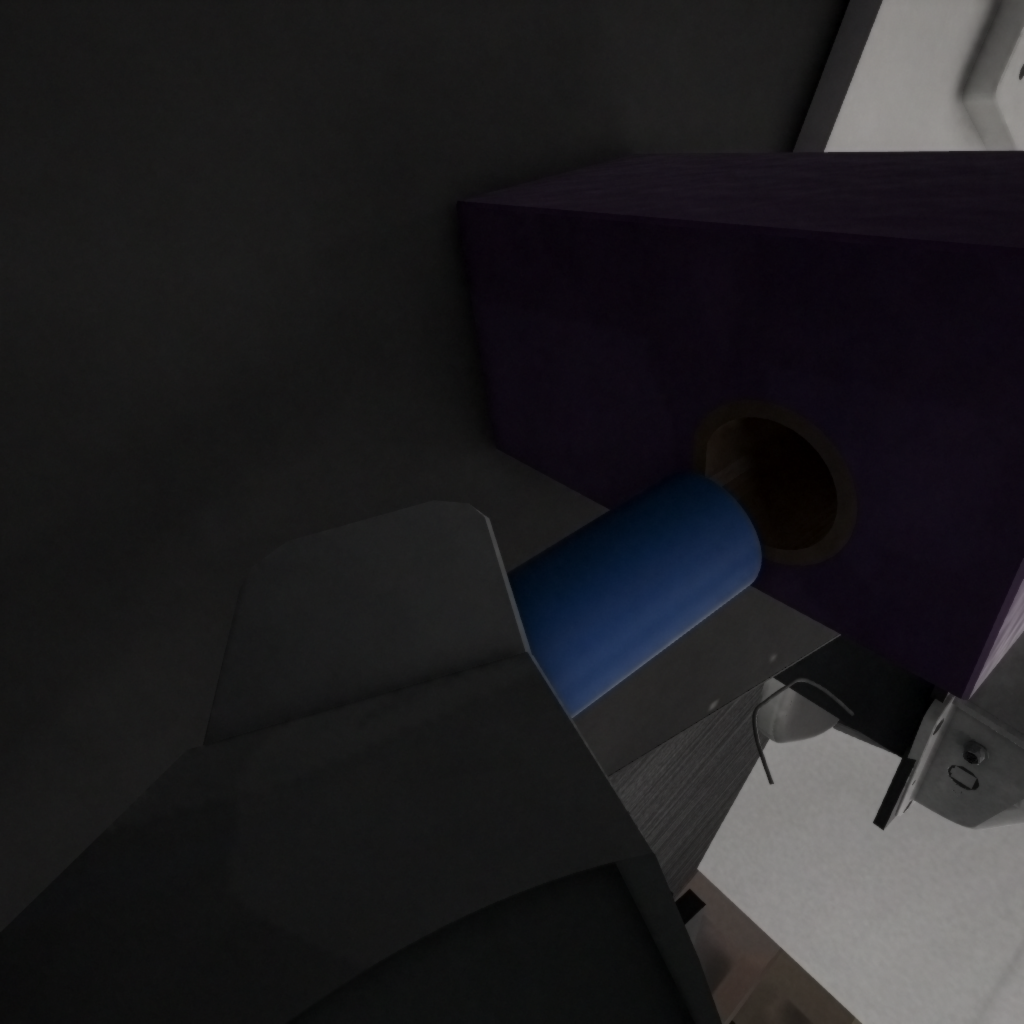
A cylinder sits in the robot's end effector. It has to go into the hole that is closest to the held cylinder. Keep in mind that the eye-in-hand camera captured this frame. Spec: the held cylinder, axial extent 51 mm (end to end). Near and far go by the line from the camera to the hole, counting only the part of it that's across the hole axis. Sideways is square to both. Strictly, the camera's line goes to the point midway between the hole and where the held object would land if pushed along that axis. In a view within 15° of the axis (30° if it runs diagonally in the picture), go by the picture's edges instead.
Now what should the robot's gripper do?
Swing the cylinder's tail end 5.0 degrees toward the viewer, pivoting on its leading end. Move the cylinder 2.6 mm toward the viewer. Then guide it straight in.
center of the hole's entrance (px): (764, 484)
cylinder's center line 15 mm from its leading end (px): (609, 594)
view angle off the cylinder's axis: 54.5 degrees
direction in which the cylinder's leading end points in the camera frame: [0.81, -0.46, 0.36]
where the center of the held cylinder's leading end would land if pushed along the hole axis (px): (752, 496)
